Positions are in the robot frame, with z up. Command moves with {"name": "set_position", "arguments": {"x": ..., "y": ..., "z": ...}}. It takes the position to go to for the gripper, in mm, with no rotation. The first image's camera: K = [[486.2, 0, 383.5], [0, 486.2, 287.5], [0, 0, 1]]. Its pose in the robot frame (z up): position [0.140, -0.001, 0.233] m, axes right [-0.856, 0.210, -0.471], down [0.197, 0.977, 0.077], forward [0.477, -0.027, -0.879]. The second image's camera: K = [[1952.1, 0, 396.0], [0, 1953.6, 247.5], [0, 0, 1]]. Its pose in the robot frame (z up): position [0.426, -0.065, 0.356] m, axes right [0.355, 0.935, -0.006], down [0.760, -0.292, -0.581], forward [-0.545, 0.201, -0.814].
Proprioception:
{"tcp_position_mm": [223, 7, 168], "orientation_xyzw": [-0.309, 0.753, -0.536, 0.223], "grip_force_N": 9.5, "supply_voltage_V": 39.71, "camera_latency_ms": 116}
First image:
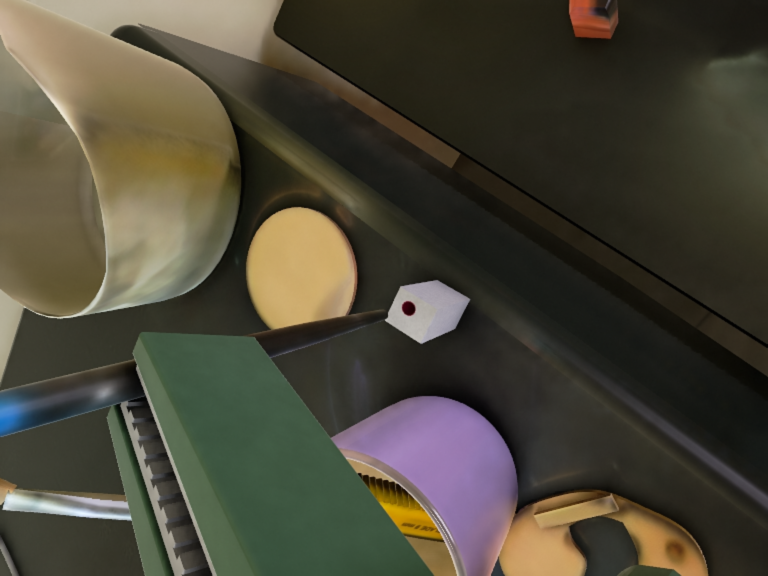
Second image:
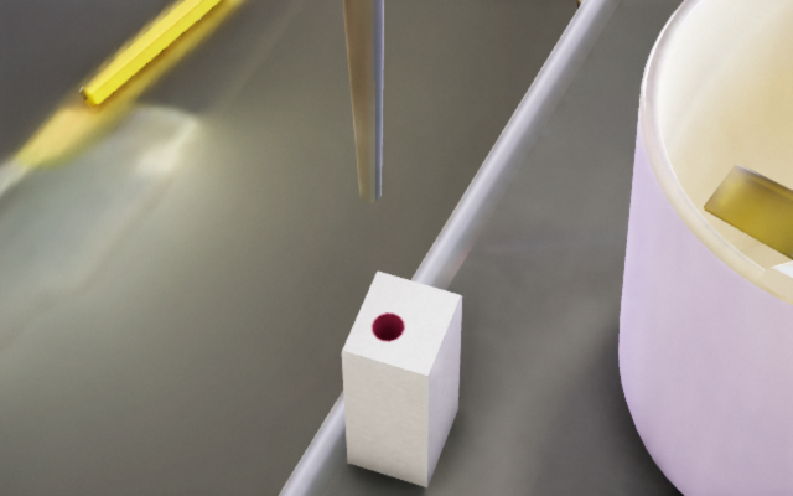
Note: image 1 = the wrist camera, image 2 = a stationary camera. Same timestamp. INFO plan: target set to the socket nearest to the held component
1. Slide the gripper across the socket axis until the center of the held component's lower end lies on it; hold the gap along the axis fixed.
{"name": "set_position", "arguments": {"x": 229, "y": 8, "z": 168}}
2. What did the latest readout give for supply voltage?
39.71 V
